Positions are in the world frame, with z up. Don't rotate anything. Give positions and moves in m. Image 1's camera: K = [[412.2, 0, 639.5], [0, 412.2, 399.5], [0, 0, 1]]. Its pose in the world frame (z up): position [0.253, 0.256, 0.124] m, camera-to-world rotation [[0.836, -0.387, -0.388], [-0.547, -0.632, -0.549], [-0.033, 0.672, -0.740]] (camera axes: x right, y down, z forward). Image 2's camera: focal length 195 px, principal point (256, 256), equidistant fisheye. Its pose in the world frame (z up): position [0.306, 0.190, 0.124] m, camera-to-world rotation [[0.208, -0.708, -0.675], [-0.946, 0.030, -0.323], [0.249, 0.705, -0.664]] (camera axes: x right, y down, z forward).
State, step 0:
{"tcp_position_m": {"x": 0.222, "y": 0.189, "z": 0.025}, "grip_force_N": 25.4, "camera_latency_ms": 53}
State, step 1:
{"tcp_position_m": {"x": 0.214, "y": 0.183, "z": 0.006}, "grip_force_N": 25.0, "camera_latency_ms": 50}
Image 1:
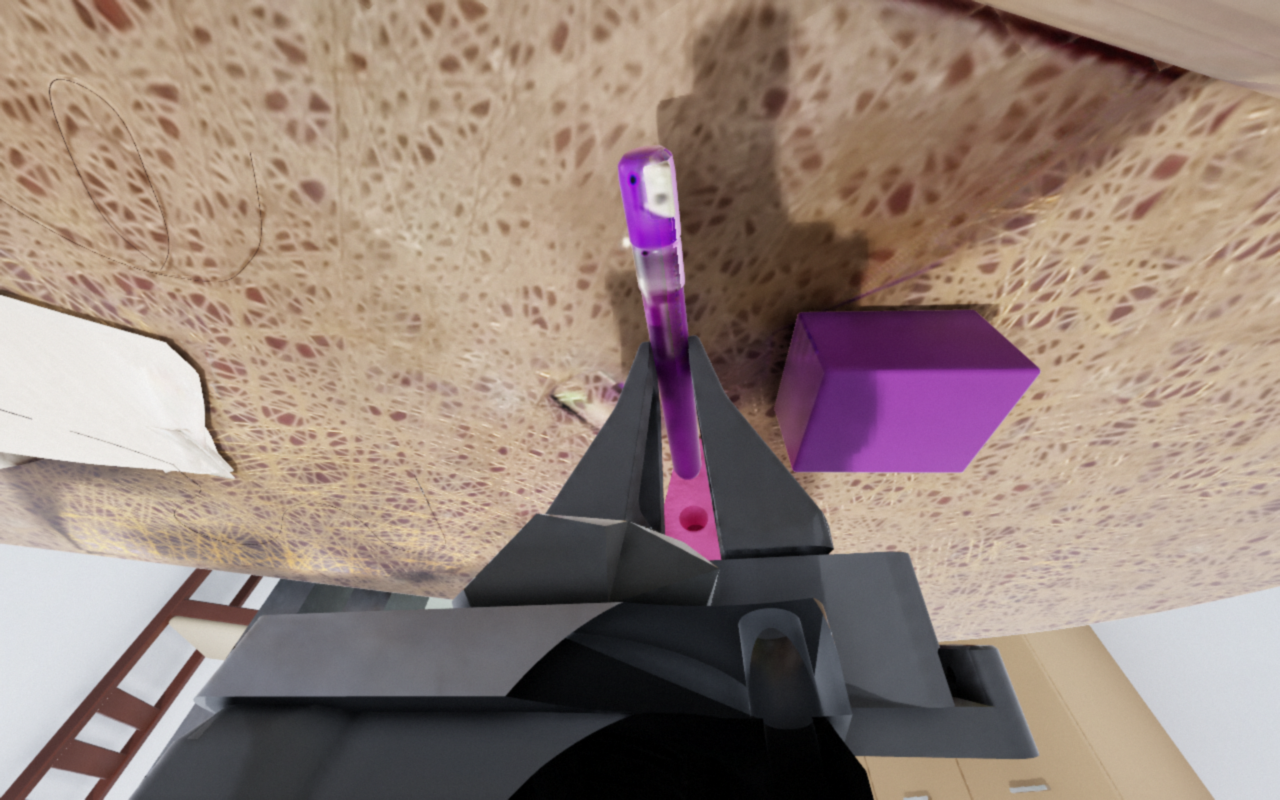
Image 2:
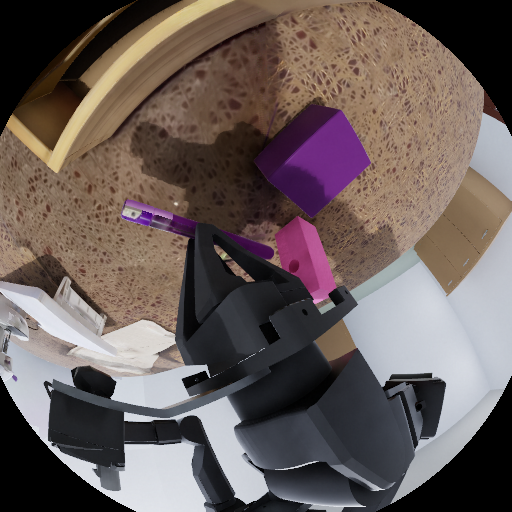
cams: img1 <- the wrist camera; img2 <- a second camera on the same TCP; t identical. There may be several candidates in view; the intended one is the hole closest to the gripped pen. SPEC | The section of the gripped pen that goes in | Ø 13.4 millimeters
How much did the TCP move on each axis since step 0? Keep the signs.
{"x": -0.008, "y": -0.006, "z": -0.019}
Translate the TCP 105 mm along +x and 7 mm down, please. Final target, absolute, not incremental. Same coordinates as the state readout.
{"x": 0.319, "y": 0.183, "z": -0.001}
